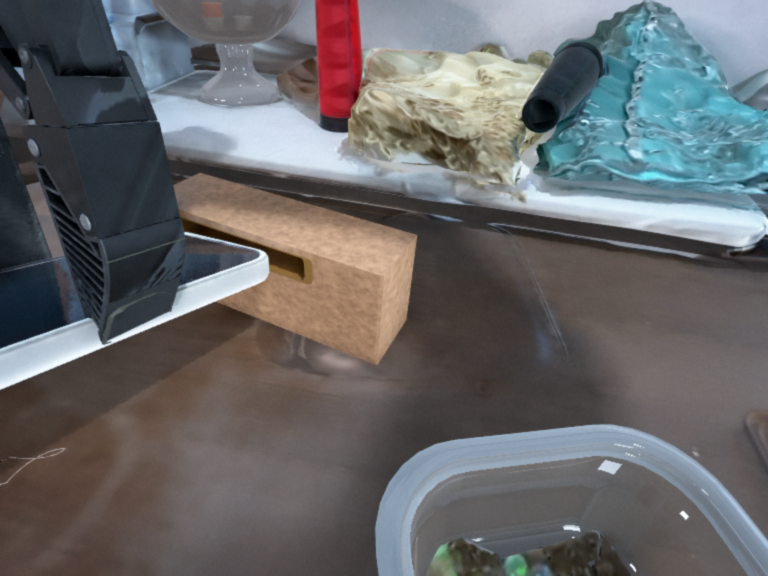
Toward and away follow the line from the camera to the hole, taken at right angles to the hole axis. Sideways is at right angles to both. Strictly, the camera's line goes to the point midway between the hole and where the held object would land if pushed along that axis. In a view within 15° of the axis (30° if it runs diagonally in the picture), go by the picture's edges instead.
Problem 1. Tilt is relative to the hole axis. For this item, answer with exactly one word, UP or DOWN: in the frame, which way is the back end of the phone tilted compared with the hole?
UP

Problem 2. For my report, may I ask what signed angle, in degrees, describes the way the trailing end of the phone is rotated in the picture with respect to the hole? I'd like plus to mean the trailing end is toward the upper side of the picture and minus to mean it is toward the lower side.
+14°

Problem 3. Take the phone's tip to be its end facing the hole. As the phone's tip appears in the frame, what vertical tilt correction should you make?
Tip tilted up

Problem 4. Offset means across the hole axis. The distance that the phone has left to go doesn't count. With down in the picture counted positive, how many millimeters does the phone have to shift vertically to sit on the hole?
3.0 mm

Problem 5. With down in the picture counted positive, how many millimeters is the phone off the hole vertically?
-3.0 mm

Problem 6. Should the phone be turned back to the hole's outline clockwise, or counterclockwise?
clockwise

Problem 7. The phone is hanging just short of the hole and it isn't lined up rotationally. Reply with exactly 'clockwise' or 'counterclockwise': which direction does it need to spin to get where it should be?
clockwise

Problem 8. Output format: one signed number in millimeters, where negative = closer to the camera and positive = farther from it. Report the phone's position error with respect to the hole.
1.5

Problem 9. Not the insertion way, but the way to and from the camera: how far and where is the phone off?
1.5 mm too far from the camera
